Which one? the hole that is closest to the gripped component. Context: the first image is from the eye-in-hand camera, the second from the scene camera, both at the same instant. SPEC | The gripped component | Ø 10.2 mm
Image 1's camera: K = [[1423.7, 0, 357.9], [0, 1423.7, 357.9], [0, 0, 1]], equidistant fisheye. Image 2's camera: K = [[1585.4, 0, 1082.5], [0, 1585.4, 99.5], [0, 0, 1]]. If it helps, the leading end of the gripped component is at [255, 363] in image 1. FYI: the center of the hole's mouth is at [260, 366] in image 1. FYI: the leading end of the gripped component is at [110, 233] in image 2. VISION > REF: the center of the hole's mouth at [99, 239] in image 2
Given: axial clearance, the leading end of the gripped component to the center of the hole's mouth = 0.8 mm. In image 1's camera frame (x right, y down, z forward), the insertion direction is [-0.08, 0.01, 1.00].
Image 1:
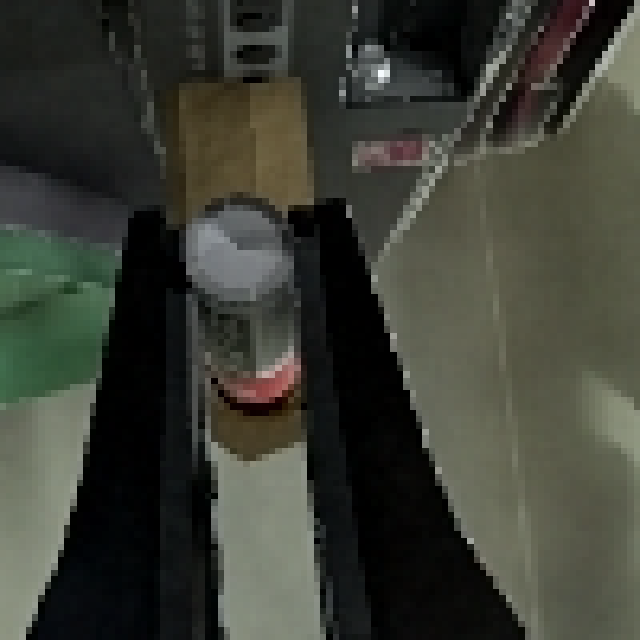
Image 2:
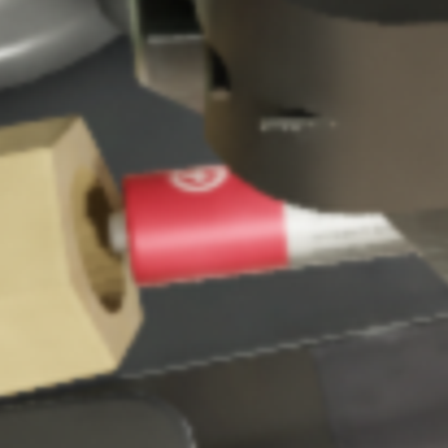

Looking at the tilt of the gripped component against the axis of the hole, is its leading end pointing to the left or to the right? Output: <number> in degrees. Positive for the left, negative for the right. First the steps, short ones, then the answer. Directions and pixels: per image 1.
Leading end at [255, 363]
30 mm back along its center line: [245, 293]
If it were straight, that would be at [259, 363]
The difference has a component of 14.0 px to the left
At about 10.21 px/mm, that's 14.0 / 10.21 = 1.4 mm
Its back end leans asin(1.4 / 30) = 3° that way, so its leading end points to the right
Answer: -3

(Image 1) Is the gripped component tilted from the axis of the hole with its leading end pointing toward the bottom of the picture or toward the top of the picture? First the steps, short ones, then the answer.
Leading end at [255, 363]
30 mm back along its center line: [245, 293]
If it were straight, that would be at [259, 363]
The difference has a component of 70.5 px toward the top of the picture
At about 10.22 px/mm, that's 70.5 / 10.22 = 6.9 mm
Its back end leans asin(6.9 / 30) = 13° that way, so its leading end points toward the bottom of the picture
Answer: Down
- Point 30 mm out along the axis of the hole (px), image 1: [264, 366]
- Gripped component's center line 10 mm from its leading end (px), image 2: [235, 219]
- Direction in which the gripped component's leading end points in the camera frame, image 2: [-0.86, 0.09, -0.51]
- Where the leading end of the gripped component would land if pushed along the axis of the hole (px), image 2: [100, 235]
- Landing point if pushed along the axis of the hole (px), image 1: [255, 363]
